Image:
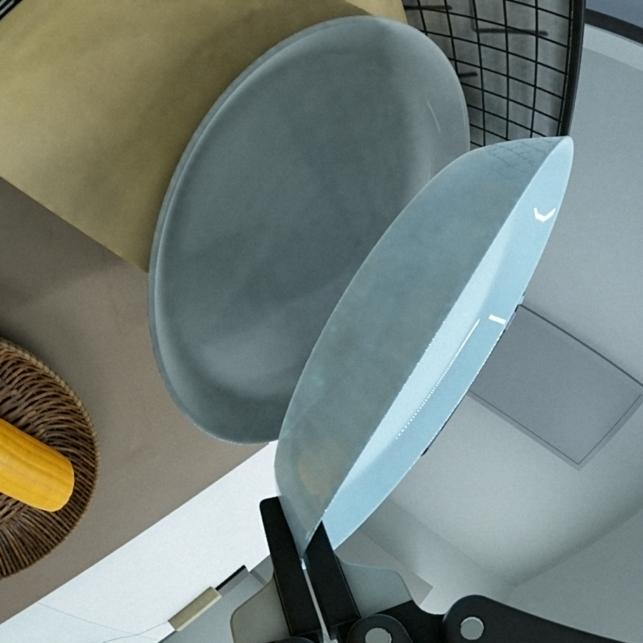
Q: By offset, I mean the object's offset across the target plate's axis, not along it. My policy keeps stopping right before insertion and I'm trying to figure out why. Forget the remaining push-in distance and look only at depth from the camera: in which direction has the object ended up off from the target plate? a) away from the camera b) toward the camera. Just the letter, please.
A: a
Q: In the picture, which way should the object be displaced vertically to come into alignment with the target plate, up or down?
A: Up
